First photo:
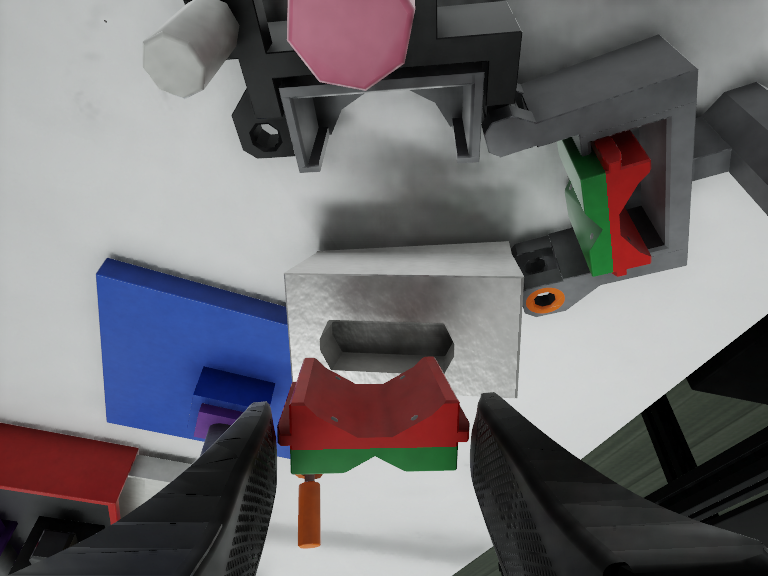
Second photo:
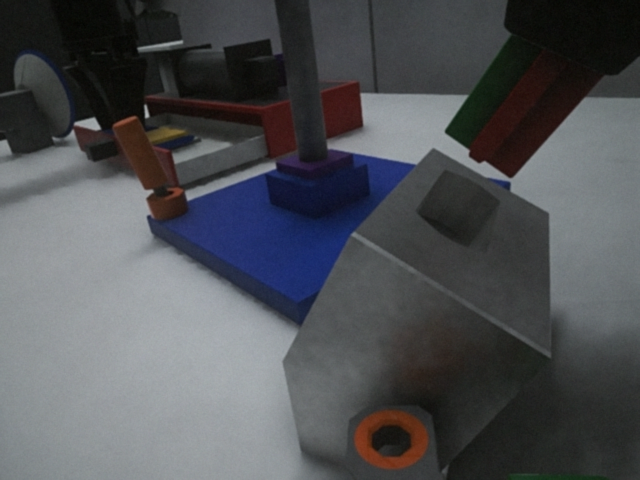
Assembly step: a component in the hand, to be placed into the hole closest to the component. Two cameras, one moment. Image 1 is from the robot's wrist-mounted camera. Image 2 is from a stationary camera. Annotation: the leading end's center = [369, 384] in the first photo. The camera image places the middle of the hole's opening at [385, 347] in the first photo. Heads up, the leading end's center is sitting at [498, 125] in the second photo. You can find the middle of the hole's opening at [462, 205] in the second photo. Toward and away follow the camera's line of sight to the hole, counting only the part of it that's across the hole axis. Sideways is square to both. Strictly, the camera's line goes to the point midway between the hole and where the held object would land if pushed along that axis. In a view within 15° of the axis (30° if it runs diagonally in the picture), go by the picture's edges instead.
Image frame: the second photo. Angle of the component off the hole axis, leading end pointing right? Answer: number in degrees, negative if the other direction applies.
-5
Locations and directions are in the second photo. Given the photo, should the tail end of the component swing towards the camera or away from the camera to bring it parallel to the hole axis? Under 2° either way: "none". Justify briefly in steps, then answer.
If it were straight, the component would be seen about 80° from end-on
It's seen about 67° from end-on
Its tail end leans 80 - 67 = 13° towards the camera, so its leading end points away from the camera
So: away
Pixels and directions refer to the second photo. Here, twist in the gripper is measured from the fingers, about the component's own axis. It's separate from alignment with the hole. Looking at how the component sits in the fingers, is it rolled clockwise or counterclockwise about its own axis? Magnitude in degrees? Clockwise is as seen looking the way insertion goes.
1° clockwise
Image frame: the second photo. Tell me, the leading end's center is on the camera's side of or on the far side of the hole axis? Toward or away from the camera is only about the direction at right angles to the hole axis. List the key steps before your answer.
The second photo: leading end at [498, 125], hole at [462, 205]
The first photo: leading end at [369, 384], hole at [385, 347]
Let g be the gap along the axis, d the offset away from the second photo's camera, and s the offset to the right in the second photo
s ≈ -3.7 mm
In the second photo it looks 22.3 mm out along the axis: 0.94 g + 0.33 d = 22.3
In the first photo it looks -0.1 mm across the axis (right is positive): -0.94 d - 0.34 s = -0.1
Solving: g = 23.2 mm, d = 1.4 mm
So: far side
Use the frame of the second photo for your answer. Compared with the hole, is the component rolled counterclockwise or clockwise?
clockwise
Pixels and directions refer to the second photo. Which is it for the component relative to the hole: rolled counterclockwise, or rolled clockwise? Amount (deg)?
2° clockwise
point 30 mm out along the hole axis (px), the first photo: [370, 384]
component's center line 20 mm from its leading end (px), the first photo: [372, 411]
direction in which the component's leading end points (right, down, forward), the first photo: [-0.07, -0.17, 0.98]
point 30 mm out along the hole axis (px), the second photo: [526, 109]
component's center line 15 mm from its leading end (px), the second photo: [536, 76]
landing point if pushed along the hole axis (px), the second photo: [452, 197]
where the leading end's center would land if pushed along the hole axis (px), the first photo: [381, 356]
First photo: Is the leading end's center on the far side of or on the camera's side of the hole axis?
far side
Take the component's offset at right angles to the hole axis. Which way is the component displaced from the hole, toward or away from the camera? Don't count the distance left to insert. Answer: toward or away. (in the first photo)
away
